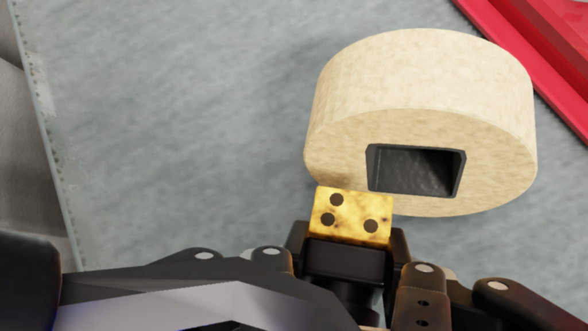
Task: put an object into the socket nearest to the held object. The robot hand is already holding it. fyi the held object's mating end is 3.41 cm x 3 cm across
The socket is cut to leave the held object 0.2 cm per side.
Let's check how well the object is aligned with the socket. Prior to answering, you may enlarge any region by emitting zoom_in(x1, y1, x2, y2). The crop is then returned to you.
zoom_in(190, 1, 520, 331)
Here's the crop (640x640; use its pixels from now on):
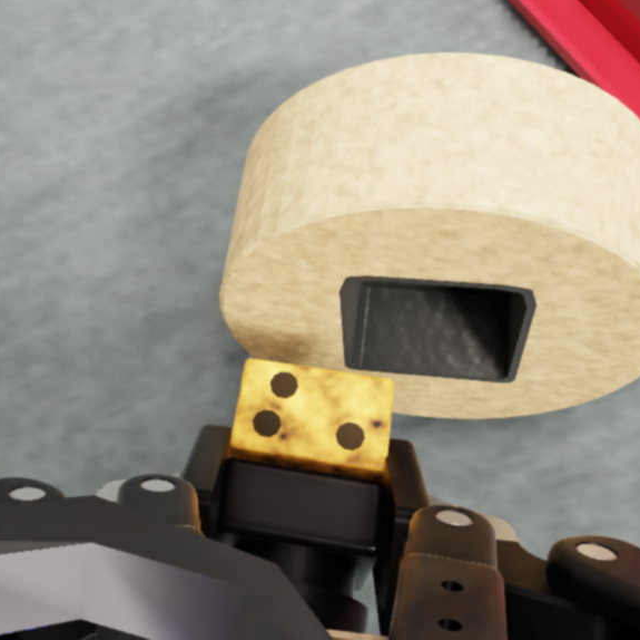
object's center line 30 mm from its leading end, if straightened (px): [294, 547]
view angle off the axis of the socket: 62°
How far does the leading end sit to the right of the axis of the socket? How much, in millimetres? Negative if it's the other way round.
-22.1
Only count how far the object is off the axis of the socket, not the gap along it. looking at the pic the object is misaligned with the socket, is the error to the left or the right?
to the left
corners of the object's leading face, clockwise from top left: [245, 355], [395, 377], [374, 441], [246, 421]
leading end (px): [314, 401]
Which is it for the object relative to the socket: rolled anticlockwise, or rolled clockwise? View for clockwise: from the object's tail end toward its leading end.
clockwise
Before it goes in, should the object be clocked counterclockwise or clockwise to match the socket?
counterclockwise
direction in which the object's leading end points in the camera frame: [0.18, -0.87, 0.46]
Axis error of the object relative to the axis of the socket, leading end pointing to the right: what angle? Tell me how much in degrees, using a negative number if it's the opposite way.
0
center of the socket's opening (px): [432, 332]
